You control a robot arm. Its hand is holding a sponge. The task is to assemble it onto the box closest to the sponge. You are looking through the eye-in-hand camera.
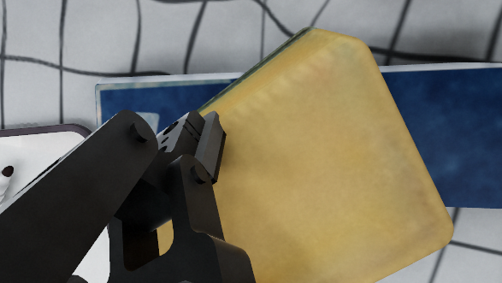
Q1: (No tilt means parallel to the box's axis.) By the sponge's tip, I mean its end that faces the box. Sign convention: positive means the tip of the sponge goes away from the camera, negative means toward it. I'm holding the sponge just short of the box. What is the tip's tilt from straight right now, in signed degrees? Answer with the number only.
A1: -6
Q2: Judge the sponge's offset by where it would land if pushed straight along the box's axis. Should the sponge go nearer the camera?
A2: Yes
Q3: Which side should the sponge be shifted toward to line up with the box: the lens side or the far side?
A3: the lens side
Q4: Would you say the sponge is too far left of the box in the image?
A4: Yes
